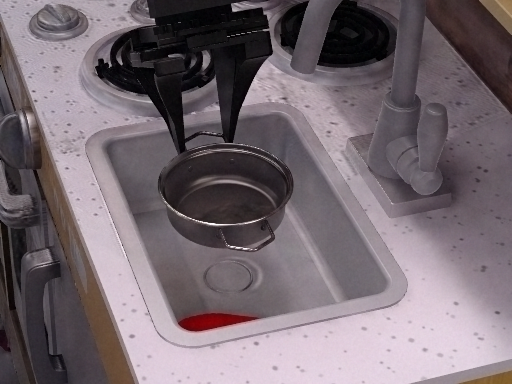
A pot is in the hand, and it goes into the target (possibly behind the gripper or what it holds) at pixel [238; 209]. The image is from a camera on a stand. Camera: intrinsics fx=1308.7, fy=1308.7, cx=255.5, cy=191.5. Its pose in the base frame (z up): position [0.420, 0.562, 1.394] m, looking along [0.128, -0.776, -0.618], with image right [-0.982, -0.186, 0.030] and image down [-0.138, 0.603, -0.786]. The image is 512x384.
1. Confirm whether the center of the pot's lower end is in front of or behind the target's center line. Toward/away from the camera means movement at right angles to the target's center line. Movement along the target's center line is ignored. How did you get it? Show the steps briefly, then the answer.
Bottom at x=226, y=214, target at x=238, y=209
Gap along the axis ≈ 4.3 mm
Pushed straight in, it lands at x=225, y=218
Its miss has a component of 9.7 px toward the viewer
Scale that way ≈ 0.84 px/mm
Offset = 9.7 / 0.84 = 11.5 mm
Final answer: In front
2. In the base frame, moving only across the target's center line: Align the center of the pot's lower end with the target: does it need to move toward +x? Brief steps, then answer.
Move to the right ≈ 9.5 mm, along [-0.98, -0.18, 0.00]
Move away from the viewer ≈ 11.6 mm, along [0.18, -0.98, 0.00]
x: 9.5 × -0.98 + 11.6 × 0.18 = -7.2 mm
Final answer: No
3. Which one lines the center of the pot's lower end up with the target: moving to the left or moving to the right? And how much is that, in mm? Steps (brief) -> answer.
Bottom at x=226, y=214, target at x=238, y=209
Gap along the axis ≈ 4.3 mm
Pushed straight in, it lands at x=225, y=218
Its miss has a component of 12.6 px to the left
Scale that way ≈ 1.32 px/mm
Offset = 12.6 / 1.32 = 9.5 mm
Final answer: 9.5 mm right
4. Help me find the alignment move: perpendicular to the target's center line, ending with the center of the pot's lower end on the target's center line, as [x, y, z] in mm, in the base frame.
[-7.2, -13.2, 0.0]
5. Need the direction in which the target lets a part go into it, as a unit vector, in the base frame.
[0.00, 0.00, -1.00]
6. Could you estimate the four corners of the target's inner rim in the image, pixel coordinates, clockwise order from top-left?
x=99, y=139, x=285, y=108, x=397, y=289, x=181, y=335
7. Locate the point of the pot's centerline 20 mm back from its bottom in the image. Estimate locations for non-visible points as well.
x=225, y=193
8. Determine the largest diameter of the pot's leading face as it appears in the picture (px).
110
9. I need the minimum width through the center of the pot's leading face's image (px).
69
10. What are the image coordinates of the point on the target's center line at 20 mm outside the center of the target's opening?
x=239, y=188
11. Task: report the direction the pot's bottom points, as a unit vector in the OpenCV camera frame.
[-0.01, 0.79, 0.62]
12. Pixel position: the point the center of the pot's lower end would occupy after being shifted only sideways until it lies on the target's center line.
x=238, y=205
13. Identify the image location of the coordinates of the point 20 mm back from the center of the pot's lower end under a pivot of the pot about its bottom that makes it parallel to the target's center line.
x=226, y=193
